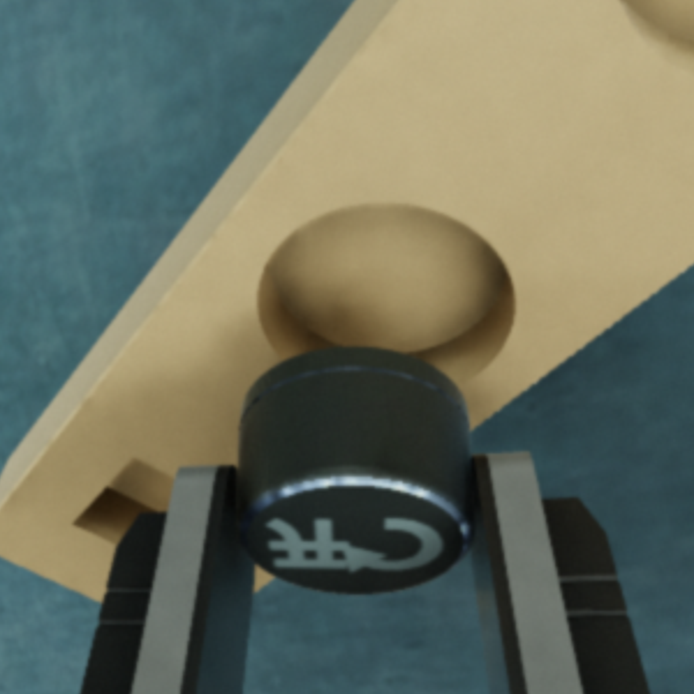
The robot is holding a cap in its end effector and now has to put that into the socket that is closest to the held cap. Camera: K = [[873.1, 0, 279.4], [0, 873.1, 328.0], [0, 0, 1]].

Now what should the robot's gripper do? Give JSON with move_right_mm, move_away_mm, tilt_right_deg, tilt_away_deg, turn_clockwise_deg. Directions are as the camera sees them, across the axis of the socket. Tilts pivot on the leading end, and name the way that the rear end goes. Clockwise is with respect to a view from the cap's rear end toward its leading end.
{"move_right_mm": 3.2, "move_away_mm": -7.5, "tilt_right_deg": -4, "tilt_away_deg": -6, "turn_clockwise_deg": 0}
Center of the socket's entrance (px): (383, 311)
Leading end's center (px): (353, 419)
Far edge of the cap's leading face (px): (349, 481)
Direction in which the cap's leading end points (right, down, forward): [0.05, -0.73, 0.68]
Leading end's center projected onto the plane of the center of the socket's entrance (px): (358, 349)
